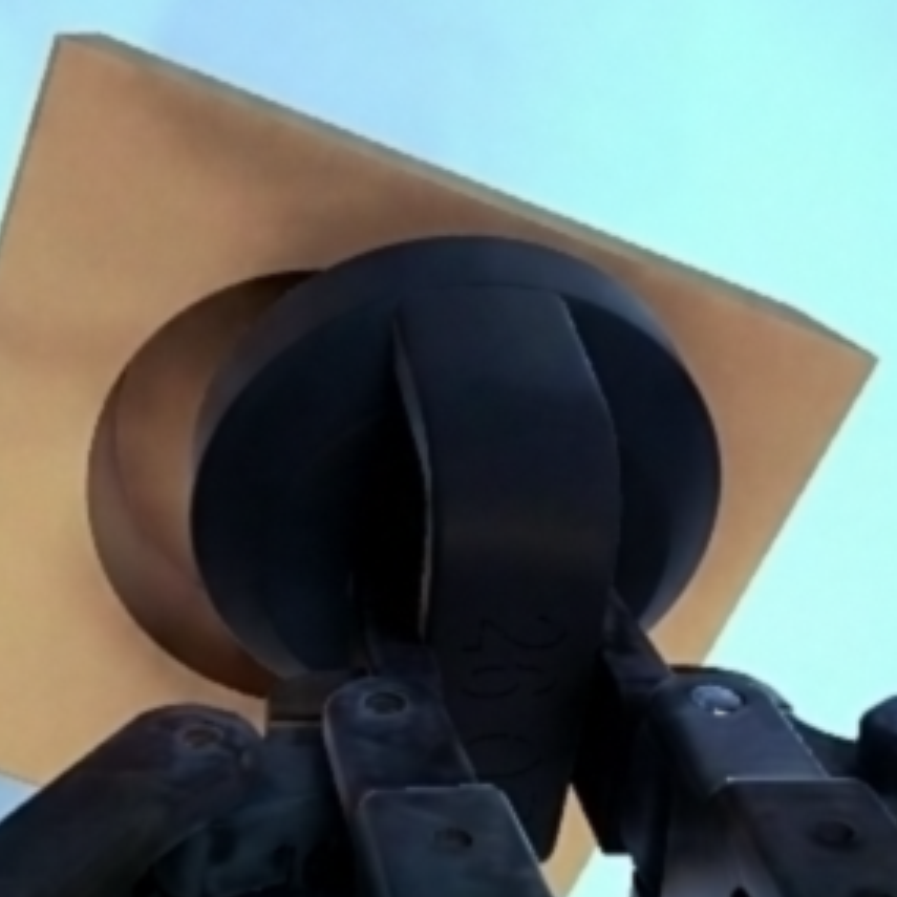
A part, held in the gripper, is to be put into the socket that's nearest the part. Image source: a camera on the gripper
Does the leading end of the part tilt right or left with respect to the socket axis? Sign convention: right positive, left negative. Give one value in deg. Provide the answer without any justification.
-2

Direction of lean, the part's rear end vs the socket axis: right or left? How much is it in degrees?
Right, 2°

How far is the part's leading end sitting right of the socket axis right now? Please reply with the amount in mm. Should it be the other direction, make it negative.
19.7

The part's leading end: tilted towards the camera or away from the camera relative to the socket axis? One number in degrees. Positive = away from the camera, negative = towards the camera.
-16

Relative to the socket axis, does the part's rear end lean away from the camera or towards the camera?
Away

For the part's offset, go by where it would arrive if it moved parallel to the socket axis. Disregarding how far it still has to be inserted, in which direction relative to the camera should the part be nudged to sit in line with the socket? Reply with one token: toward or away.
away

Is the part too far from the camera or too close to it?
Too close to the camera, by 7.8 mm.
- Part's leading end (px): x=438, y=467
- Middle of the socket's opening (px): x=315, y=502
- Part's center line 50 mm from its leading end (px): x=496, y=700
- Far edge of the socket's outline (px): x=341, y=704
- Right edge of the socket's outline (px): x=550, y=476
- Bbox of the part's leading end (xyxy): [189, 233, 691, 652]
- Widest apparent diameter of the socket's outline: 464 px
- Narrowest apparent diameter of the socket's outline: 434 px
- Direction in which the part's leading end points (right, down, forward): [-0.02, -0.60, 0.80]
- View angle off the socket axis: 20°
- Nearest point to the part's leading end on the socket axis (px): x=315, y=529
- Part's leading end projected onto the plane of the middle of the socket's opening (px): x=432, y=443
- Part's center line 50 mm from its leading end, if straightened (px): x=474, y=607
